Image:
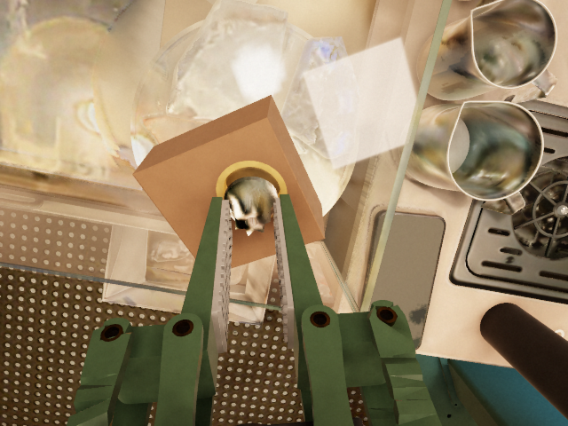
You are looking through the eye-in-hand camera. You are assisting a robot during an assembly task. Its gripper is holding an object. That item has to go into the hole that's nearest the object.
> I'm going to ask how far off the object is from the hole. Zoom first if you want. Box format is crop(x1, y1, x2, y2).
crop(180, 130, 300, 250)
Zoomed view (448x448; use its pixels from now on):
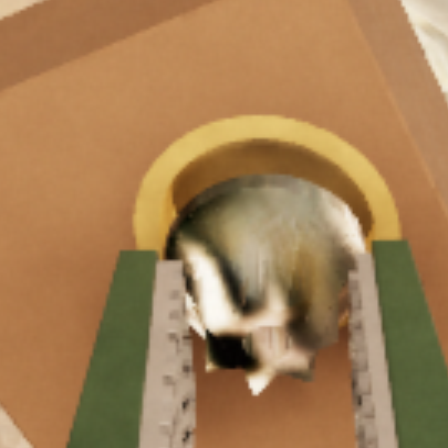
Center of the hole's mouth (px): (267, 234)
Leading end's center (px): (265, 257)
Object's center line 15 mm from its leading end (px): (267, 328)
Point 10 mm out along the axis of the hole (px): (259, 274)
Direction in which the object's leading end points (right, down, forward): [-0.08, -0.62, 0.78]
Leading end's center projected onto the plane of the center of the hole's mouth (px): (267, 245)
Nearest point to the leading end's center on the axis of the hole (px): (264, 247)
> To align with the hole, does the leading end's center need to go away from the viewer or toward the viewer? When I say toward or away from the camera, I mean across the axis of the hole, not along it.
Toward
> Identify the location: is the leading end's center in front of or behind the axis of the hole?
Behind
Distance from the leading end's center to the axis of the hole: 1.7 mm
